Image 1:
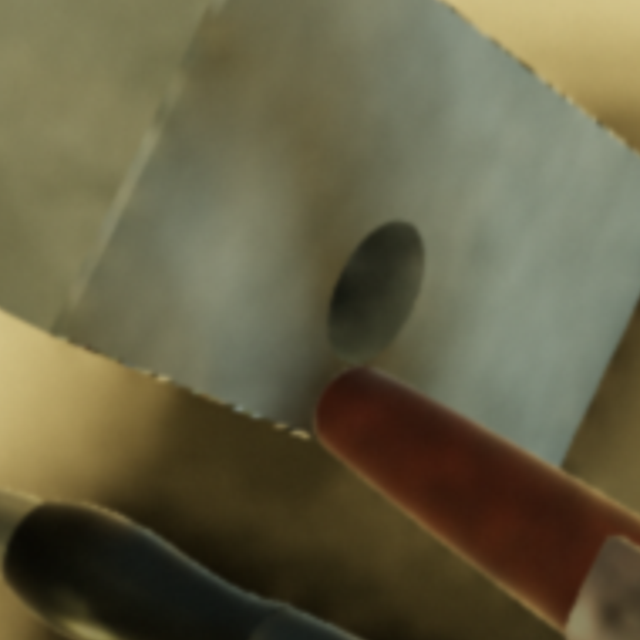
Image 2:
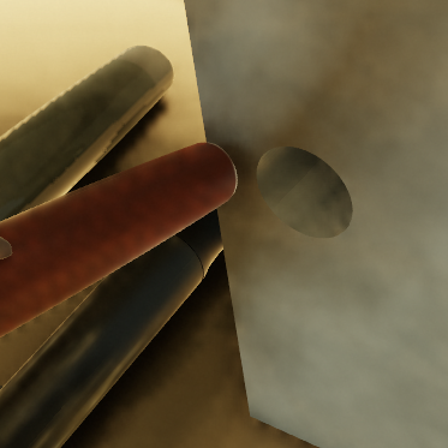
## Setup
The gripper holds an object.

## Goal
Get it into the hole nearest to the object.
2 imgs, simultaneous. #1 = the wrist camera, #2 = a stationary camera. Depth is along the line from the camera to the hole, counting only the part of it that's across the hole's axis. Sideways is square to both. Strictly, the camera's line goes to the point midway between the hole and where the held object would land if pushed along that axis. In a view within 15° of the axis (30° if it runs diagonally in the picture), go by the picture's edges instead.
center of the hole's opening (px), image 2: (303, 193)
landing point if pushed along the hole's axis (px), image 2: (232, 153)
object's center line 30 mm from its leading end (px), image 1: (590, 566)
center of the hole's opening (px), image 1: (377, 292)
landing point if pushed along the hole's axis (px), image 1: (311, 387)
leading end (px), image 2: (214, 171)
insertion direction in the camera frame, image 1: [-0.78, -0.35, 0.52]
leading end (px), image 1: (347, 405)
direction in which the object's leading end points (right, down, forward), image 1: [-0.62, -0.35, 0.70]
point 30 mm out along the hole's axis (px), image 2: (151, 353)
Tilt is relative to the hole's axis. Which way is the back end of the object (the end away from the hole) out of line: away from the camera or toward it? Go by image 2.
Toward it
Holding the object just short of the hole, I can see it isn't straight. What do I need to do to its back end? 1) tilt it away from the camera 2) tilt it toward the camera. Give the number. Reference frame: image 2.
1
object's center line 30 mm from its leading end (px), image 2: (26, 265)
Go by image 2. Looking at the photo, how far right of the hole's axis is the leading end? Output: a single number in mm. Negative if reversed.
-9.3
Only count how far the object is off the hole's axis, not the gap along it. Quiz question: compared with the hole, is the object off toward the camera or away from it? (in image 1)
Toward it
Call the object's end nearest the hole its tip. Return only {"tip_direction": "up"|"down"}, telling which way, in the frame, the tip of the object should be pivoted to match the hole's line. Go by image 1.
{"tip_direction": "down"}
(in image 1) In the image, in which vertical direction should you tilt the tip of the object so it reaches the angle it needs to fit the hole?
Down
